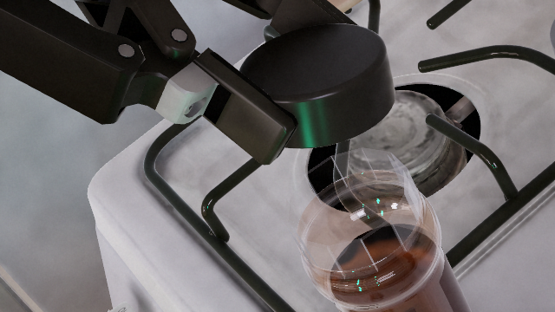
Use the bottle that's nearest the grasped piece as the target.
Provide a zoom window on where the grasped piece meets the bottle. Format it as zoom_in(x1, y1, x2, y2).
zoom_in(170, 0, 460, 290)
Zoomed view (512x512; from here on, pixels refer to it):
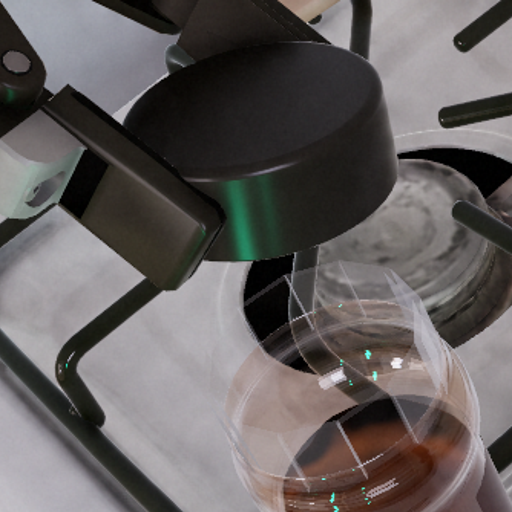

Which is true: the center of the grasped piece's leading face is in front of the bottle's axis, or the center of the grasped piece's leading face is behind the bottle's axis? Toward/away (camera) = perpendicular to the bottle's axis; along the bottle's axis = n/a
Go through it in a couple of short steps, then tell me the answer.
Leading end at x=268, y=188, bottle at x=309, y=345
Gap along the axis ≈ 17.9 mm
Pushed straight on, it lands at x=302, y=253
Its miss has a component of 85.3 px away from the viewer
Scale that way ≈ 3.37 px/mm
Offset = 85.3 / 3.37 = 25.3 mm
Final answer: behind

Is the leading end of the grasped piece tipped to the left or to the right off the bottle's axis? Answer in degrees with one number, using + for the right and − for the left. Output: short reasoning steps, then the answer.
Leading end at x=268, y=188
10 mm back along its center line: x=257, y=143
If it were straight, that would be at x=248, y=149
The difference has a component of 11.2 px to the right
At about 5.37 px/mm, that's 11.2 / 5.37 = 2.1 mm
Its upper end leans asin(2.1 / 10) = 12° that way, so its leading end points to the left
Final answer: -12

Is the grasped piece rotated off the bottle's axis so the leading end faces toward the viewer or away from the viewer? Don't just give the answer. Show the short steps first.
If it were straight, the grasped piece would be seen about 54° from end-on
It's seen about 60° from end-on
Its upper end leans 60 - 54 = 6° away from the viewer, so its leading end points toward the viewer
Final answer: toward
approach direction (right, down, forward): [0.40, 0.69, 0.61]
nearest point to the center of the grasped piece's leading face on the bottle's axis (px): x=273, y=279
